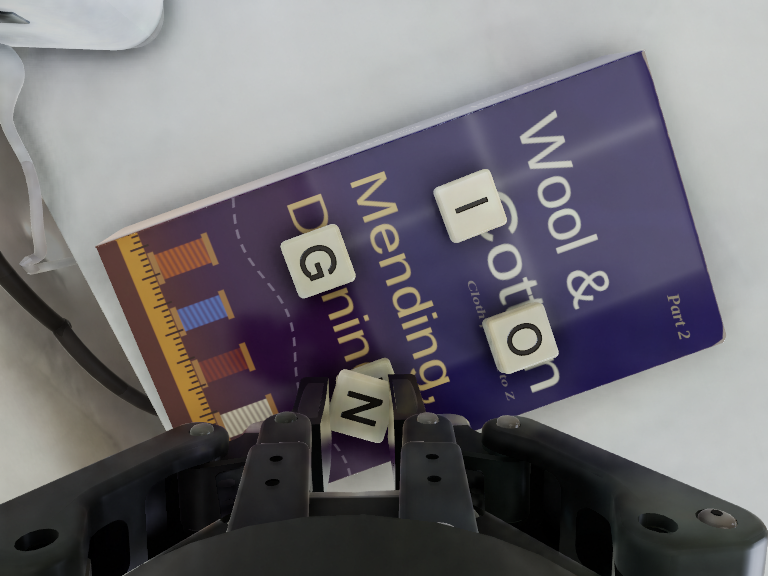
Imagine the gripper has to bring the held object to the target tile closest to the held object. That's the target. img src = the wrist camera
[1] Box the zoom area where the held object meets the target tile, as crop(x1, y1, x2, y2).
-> crop(290, 330, 440, 480)
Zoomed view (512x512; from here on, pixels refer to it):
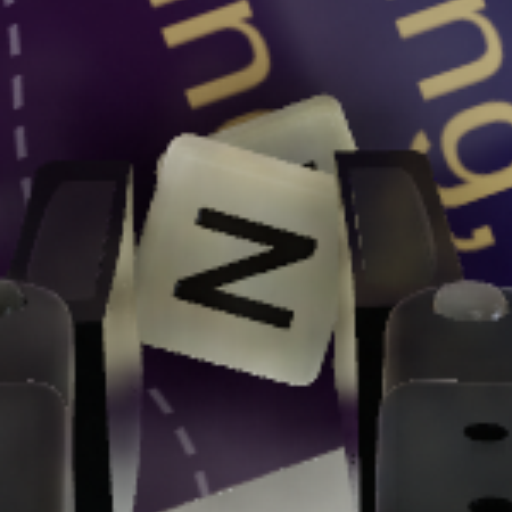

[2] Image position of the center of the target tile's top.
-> (277, 223)

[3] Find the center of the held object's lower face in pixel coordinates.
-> (243, 253)

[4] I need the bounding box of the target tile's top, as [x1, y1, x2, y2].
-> [149, 98, 403, 345]

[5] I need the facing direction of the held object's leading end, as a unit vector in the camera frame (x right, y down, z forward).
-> [-0.04, -0.14, 0.99]

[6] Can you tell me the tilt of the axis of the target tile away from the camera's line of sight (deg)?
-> 18°

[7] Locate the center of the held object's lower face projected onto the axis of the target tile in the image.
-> (279, 256)

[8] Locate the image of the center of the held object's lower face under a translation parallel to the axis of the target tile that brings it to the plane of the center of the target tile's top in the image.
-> (243, 219)

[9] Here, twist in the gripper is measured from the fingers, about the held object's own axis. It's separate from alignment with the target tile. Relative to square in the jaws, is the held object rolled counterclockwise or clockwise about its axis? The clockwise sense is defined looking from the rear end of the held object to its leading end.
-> clockwise

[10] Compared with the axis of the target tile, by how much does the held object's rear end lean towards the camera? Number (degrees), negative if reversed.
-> -1

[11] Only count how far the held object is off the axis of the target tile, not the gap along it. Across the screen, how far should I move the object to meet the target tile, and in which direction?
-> 3.3 mm to the right

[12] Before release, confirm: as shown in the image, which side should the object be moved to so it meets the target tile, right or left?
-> Right
